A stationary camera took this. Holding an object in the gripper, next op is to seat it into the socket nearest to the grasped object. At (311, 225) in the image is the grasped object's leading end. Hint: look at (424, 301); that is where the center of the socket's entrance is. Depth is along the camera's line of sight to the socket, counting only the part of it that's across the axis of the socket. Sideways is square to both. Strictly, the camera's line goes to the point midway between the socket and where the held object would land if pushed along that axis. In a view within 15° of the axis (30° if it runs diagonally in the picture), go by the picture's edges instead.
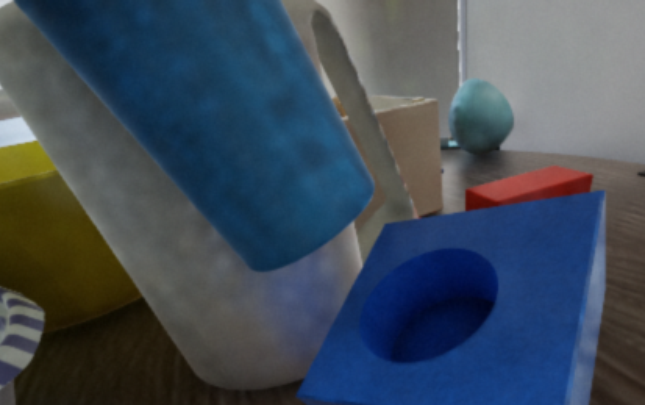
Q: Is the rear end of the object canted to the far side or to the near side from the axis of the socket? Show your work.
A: If it were straight, the object would be seen about 67° from end-on
It's seen about 75° from end-on
Its rear end leans 75 - 67 = 8° to the far side, so its leading end points to the near side
=> far side

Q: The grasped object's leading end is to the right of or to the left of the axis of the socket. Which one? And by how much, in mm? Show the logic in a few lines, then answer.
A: Leading end at (311, 225), socket at (424, 301)
Gap along the axis ≈ 22.4 mm
Pushed straight in, it lands at (366, 301)
Its miss has a component of 48.5 px left
Scale that way ≈ 4.33 px/mm
Offset = 48.5 / 4.33 = 11.2 mm
=> left, 11.2 mm

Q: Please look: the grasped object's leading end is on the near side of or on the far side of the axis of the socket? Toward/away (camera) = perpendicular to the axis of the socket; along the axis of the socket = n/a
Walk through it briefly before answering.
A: Leading end at (311, 225), socket at (424, 301)
Gap along the axis ≈ 22.4 mm
Pushed straight in, it lands at (366, 301)
Its miss has a component of 31.2 px to the far side
Scale that way ≈ 2.74 px/mm
Offset = 31.2 / 2.74 = 11.4 mm
=> far side
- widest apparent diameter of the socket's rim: 150 px
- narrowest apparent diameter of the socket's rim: 99 px
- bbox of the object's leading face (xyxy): [250, 181, 376, 274]
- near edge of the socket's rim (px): (457, 346)
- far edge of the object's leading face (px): (304, 207)
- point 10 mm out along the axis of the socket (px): (405, 267)
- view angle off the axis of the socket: 49°
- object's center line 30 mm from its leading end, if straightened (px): (179, 42)
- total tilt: 8°
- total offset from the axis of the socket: 16.0 mm
